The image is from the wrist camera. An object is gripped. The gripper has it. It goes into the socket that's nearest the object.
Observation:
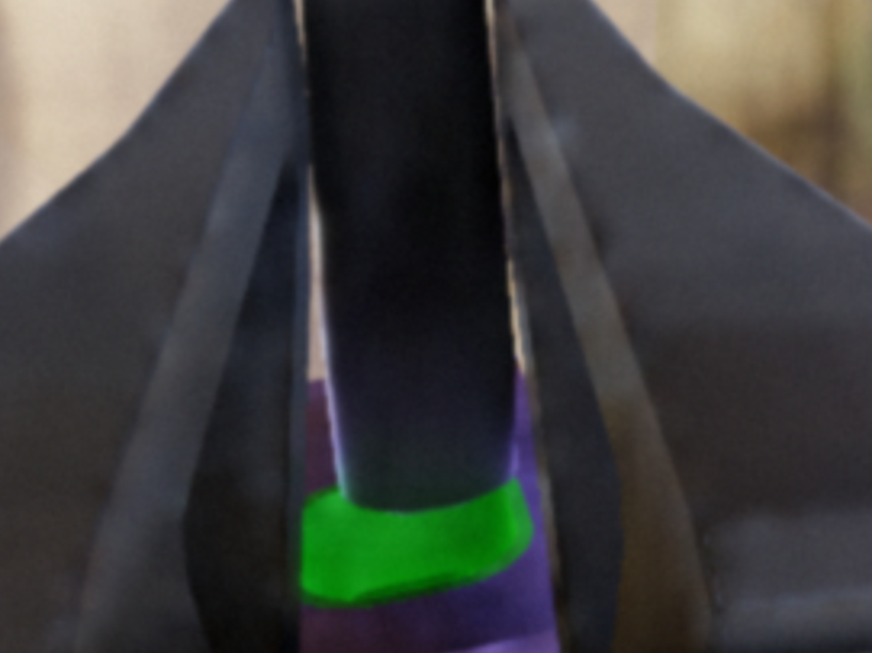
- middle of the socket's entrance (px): (401, 532)
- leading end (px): (428, 490)
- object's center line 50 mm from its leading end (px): (395, 43)
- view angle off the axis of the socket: 44.9°
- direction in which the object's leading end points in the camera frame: [0.06, 0.86, 0.51]
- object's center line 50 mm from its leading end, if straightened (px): (341, 40)
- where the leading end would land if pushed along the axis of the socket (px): (430, 503)
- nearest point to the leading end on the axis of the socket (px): (398, 519)
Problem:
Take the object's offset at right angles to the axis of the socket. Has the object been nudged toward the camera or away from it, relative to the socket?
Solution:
Away from it
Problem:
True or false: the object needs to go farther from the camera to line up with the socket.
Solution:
False
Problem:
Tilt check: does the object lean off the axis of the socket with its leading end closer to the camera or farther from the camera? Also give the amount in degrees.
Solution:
farther, 2.2°
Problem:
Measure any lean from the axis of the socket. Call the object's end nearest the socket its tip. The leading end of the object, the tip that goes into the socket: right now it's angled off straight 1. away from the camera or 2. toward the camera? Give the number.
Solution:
1
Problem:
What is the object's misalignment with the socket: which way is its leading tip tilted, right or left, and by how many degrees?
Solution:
Left, 4.7 degrees
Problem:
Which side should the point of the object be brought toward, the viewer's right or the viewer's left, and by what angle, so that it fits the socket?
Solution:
The viewer's right, 4.7°
